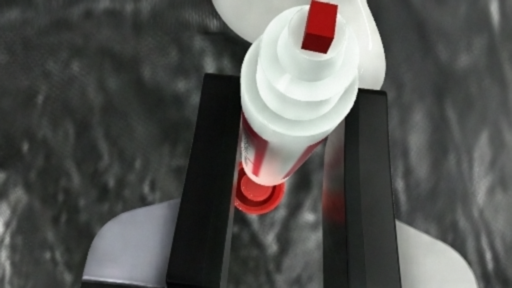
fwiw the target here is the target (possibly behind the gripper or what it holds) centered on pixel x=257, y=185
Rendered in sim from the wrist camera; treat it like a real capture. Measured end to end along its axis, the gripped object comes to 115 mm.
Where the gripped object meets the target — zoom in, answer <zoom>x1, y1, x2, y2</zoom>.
<zoom>190, 110, 320, 240</zoom>
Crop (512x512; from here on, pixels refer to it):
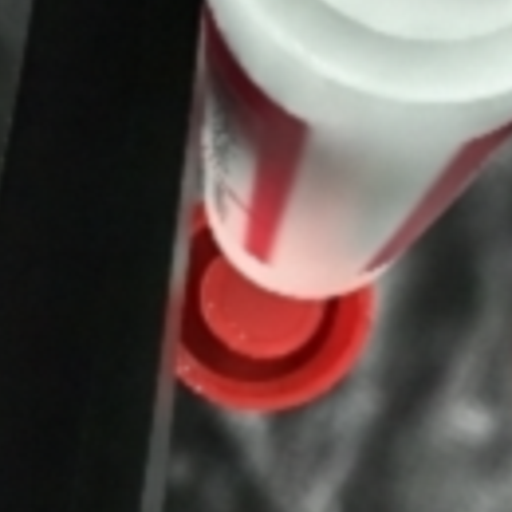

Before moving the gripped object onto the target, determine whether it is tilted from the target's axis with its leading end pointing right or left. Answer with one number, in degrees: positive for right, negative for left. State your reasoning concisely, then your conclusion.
Leading end at [311, 192]
50 mm back along its center line: [353, 81]
If it were straight, that would be at [397, 153]
The difference has a component of 43.0 px left
At about 17.79 px/mm, that's 43.0 / 17.79 = 2.4 mm
Its rear end leans asin(2.4 / 50) = 3° that way, so its leading end points right
Answer: 3

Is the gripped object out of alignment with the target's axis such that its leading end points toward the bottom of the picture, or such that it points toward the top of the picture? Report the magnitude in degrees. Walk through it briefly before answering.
Leading end at [311, 192]
50 mm back along its center line: [353, 81]
If it were straight, that would be at [397, 153]
The difference has a component of 72.5 px toward the top of the picture
At about 17.85 px/mm, that's 72.5 / 17.85 = 4.1 mm
Its rear end leans asin(4.1 / 50) = 5° that way, so its leading end points toward the bottom of the picture
Answer: 5 degrees down

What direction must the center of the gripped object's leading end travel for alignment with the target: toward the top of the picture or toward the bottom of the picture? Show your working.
Leading end at [311, 192], target at [265, 297]
Gap along the axis ≈ 1.3 mm
Pushed straight on, it lands at [309, 193]
Its miss has a component of 103.7 px toward the top of the picture
Scale that way ≈ 12.54 px/mm
Offset = 103.7 / 12.54 = 8.3 mm
Answer: down
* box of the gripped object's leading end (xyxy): [204, 88, 417, 299]
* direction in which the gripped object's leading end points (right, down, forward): [-0.02, 0.15, 0.99]
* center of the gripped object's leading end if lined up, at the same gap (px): [266, 297]
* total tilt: 5 degrees
